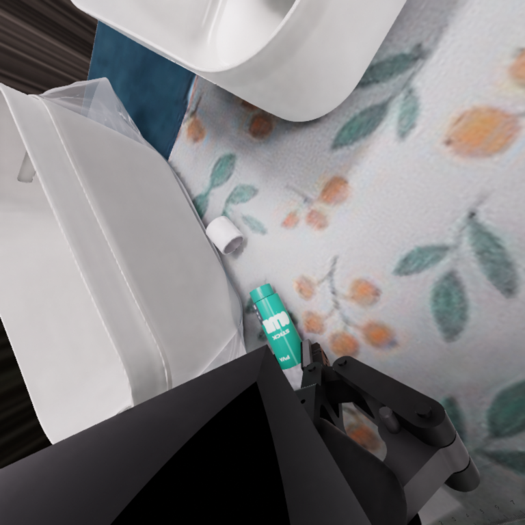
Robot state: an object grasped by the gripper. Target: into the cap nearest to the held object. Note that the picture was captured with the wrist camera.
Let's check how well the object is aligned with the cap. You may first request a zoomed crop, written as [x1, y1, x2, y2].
[190, 230, 360, 400]
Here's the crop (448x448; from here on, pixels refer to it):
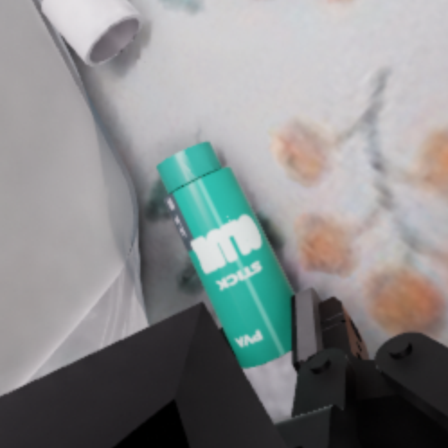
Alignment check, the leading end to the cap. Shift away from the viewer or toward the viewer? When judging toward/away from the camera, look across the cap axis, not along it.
Toward
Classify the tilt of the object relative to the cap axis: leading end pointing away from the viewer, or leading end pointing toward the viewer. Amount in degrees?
0 degrees
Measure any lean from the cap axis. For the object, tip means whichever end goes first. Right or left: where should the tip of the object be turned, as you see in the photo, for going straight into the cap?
left
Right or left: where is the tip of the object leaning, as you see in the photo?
right
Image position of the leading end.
(183, 154)
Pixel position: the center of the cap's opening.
(114, 40)
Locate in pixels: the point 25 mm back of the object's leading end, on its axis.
(217, 225)
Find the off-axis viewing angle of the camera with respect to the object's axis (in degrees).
82
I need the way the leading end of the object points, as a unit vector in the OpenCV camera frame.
[-0.43, -0.87, 0.24]
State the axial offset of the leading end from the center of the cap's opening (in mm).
42.5
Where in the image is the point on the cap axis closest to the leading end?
(198, 136)
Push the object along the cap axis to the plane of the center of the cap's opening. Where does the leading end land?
(102, 60)
